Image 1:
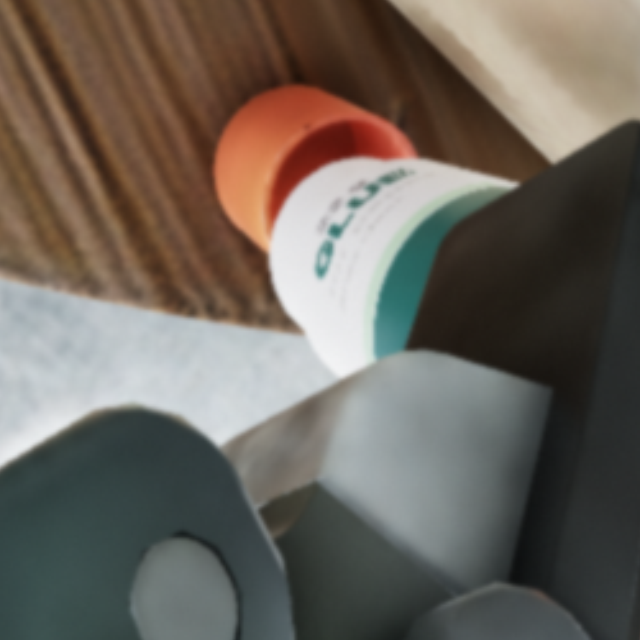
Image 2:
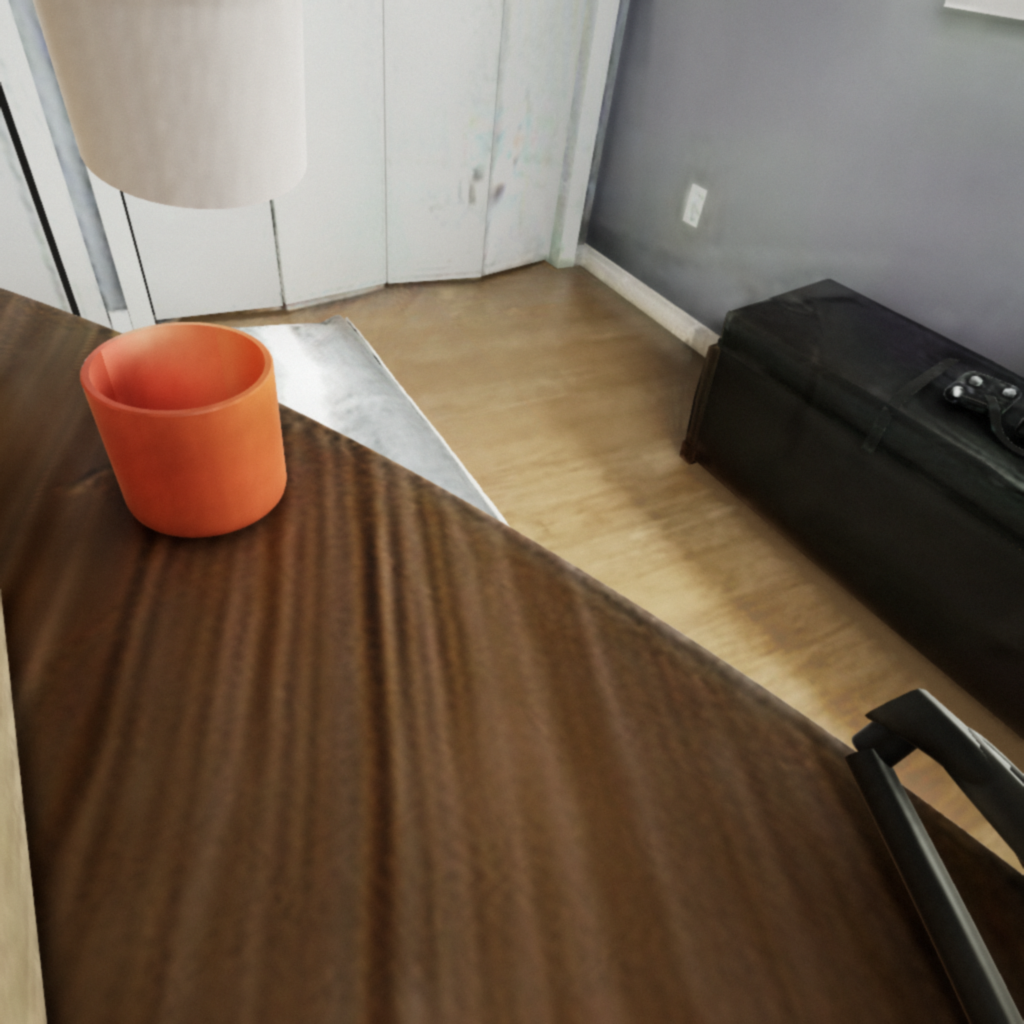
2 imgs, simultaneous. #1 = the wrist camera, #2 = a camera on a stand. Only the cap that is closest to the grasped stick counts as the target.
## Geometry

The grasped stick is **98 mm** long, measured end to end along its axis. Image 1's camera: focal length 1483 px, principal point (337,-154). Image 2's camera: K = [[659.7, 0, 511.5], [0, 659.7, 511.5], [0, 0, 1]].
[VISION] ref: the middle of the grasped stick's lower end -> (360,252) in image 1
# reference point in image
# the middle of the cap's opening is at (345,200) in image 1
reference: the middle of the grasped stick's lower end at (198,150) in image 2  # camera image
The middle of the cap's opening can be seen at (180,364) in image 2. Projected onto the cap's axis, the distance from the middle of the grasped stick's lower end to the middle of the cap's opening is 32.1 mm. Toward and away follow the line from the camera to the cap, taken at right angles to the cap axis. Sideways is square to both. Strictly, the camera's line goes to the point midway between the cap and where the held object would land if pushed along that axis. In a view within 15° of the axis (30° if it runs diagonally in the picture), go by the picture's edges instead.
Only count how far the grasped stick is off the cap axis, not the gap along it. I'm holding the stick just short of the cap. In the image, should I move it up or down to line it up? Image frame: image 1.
down
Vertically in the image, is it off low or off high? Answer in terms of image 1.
High
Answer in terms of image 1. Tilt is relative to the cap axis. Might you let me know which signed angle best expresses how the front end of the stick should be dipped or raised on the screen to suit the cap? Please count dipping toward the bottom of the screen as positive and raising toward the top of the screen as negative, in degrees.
-9°
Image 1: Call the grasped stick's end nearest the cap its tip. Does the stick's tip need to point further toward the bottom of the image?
No
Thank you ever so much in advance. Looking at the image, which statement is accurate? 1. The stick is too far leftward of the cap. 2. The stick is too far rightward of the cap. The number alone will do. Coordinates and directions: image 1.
1
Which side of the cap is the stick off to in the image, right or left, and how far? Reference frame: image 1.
Left, 11.3 mm
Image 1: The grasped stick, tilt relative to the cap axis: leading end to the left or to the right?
right
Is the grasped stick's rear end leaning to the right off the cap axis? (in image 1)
no
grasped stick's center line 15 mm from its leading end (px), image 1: (396,270)
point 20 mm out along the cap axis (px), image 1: (401,237)
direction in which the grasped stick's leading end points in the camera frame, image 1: [-0.26, 0.12, 0.96]
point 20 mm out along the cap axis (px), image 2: (148,229)
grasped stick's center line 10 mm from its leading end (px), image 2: (182,50)
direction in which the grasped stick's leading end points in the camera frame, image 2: [-0.21, 0.58, 0.78]
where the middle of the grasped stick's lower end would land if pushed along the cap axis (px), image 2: (239,391)
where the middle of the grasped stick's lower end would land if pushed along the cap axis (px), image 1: (274,189)
